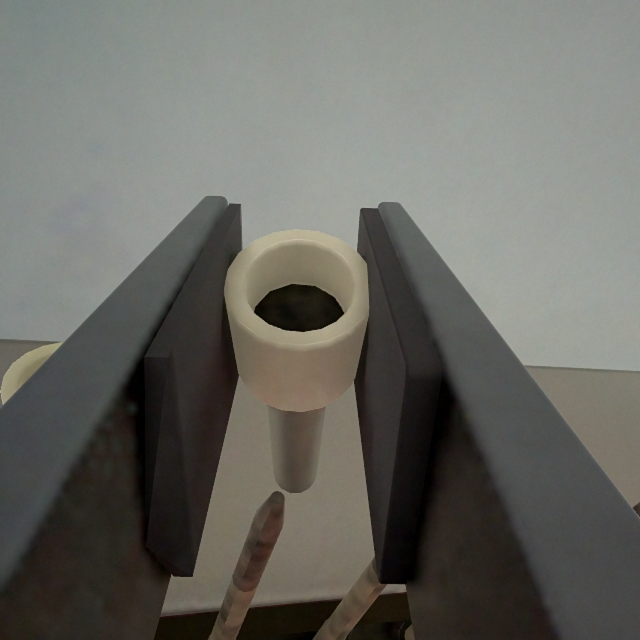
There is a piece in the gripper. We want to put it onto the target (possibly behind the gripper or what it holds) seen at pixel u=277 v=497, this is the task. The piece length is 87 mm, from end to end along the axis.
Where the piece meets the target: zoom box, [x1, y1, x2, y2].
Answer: [220, 380, 370, 530]
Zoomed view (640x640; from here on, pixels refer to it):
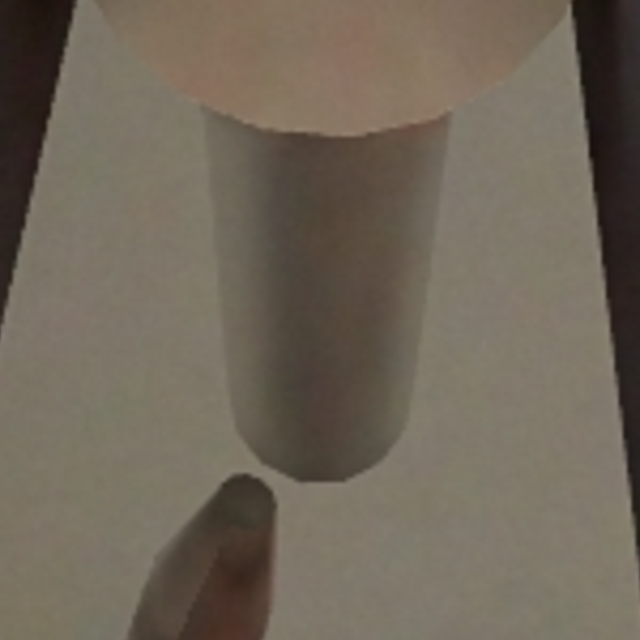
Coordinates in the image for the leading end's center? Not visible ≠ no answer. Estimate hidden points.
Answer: x=321, y=389
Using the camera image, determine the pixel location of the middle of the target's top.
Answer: x=245, y=501
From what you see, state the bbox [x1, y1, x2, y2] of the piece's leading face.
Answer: [228, 301, 413, 482]
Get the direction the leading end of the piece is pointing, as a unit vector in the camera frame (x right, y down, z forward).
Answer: [-0.05, 0.55, 0.83]
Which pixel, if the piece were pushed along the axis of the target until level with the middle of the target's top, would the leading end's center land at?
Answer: x=304, y=430
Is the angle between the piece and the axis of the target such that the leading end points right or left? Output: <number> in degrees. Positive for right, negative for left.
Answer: 6
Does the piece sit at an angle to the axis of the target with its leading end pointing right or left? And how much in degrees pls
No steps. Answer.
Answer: 6° right
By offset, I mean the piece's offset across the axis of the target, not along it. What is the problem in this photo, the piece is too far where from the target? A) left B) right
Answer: B
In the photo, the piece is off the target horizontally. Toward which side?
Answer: The right side
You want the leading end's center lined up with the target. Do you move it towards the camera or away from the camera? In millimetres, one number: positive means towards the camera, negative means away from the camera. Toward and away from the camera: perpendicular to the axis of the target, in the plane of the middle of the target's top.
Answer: 6.6
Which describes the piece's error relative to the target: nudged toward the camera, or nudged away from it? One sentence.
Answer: It's nudged away from the camera.
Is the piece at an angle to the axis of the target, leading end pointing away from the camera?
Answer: yes
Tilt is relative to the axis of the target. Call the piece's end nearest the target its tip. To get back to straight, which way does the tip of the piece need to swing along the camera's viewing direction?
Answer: Toward the camera
